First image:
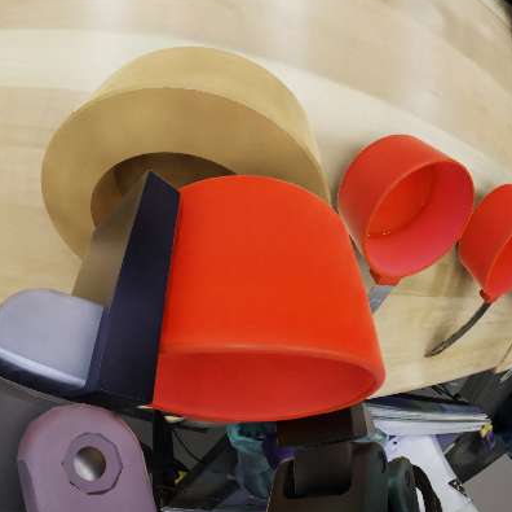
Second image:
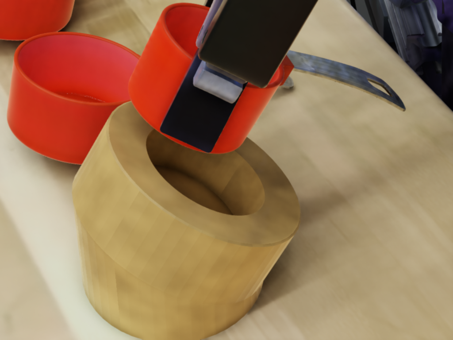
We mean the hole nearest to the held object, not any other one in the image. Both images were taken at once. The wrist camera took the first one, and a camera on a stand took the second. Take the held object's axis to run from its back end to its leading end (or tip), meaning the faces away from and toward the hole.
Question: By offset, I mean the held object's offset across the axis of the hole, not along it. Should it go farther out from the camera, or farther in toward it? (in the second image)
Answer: Farther in toward the camera, 7 mm.
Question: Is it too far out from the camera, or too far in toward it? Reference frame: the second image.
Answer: Too far out from the camera, 7 mm.
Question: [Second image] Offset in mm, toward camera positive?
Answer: -7 mm
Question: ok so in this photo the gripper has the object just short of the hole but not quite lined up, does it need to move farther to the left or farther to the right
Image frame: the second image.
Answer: farther to the right
